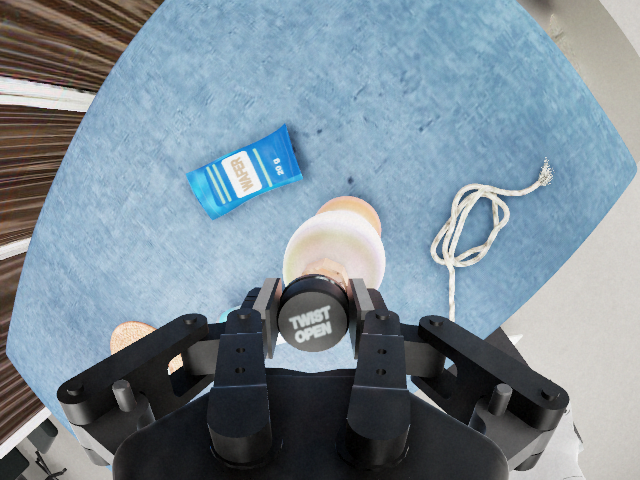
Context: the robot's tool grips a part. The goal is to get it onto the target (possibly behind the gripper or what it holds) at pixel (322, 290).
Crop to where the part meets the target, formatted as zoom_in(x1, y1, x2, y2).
zoom_in(270, 230, 380, 340)
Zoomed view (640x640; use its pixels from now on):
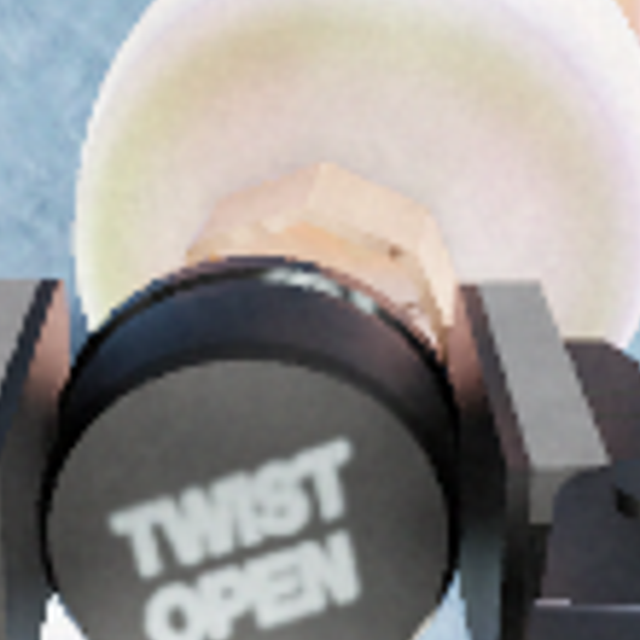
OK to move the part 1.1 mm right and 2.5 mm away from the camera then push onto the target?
No. That move goes the wrong way. Swing the part's tail end 7 deg left, pivoting on its leading end. Move the part 1.1 mm right and 2.5 mm toward the camera. Then push it straight on.
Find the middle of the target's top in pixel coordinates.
(304, 353)
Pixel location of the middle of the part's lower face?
(258, 445)
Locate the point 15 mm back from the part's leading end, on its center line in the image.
(254, 532)
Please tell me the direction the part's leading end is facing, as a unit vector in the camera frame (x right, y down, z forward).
[0.00, -0.24, 0.97]
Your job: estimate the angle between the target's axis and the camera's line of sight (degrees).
23 deg
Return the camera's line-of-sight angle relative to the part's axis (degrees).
25 deg
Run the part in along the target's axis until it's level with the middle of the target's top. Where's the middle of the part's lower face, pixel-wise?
(284, 374)
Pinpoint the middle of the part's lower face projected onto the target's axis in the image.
(280, 424)
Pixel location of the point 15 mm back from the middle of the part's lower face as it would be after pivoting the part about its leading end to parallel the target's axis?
(228, 529)
